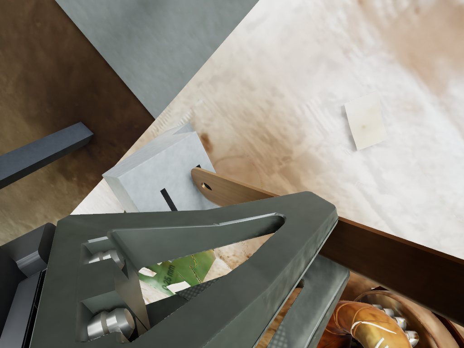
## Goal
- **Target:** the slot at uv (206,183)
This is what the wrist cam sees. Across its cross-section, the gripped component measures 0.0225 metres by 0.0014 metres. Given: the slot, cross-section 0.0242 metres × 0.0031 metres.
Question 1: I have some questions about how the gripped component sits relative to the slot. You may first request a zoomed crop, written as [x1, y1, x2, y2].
[120, 110, 240, 230]
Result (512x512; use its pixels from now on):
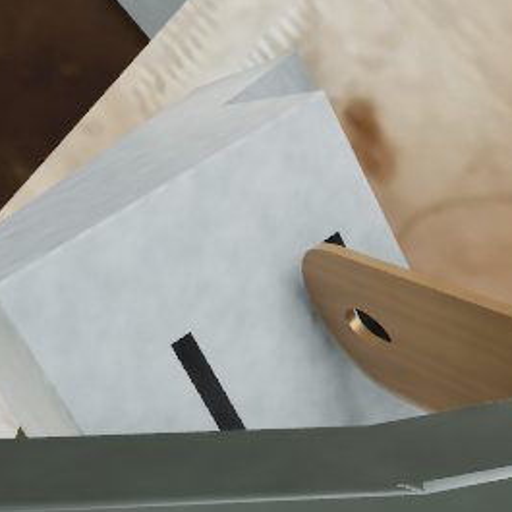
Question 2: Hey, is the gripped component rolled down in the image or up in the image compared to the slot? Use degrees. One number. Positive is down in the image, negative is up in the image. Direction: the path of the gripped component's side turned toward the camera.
1
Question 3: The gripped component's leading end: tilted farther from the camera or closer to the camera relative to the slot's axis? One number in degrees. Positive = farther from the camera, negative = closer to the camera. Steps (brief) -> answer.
Leading end at (316, 301)
30 mm back along its center line: (457, 362)
If it were straight, that would be at (453, 318)
The difference has a component of 12.4 px farther from the camera
At about 7.13 px/mm, that's 12.4 / 7.13 = 1.7 mm
Its back end leans asin(1.7 / 30) = 3° that way, so its leading end points closer to the camera
So: -3
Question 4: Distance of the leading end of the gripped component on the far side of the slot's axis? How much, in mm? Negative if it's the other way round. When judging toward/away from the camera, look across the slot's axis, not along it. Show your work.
Leading end at (316, 301), slot at (367, 312)
Gap along the axis ≈ 2.4 mm
Pushed straight in, it lands at (307, 300)
Its miss has a component of 61.7 px closer to the camera
Scale that way ≈ 6.34 px/mm
Offset = 61.7 / 6.34 = 9.7 mm
So: -9.7
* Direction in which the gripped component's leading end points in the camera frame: [-0.63, -0.21, 0.75]
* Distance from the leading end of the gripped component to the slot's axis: 9.7 mm
